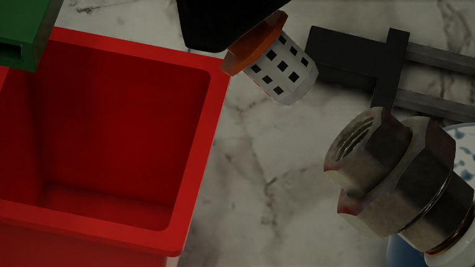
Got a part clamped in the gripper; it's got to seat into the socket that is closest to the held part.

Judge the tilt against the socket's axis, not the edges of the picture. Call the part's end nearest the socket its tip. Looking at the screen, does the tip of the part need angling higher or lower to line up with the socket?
Higher

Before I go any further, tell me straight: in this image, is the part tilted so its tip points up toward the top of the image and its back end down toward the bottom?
No

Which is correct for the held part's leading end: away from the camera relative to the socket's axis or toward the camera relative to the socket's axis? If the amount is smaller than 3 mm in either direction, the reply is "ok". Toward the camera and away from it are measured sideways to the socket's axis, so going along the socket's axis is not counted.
ok

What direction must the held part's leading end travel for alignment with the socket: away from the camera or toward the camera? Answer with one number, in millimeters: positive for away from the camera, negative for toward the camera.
-1.2

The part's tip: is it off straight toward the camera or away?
Away, by 2°.
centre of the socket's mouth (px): (351, 137)
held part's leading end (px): (301, 88)
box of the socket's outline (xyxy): [330, 114, 372, 161]
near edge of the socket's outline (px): (358, 143)
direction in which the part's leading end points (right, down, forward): [0.70, 0.66, 0.28]
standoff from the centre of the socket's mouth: 22.3 mm
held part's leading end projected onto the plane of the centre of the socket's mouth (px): (352, 133)
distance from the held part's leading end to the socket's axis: 1.7 mm
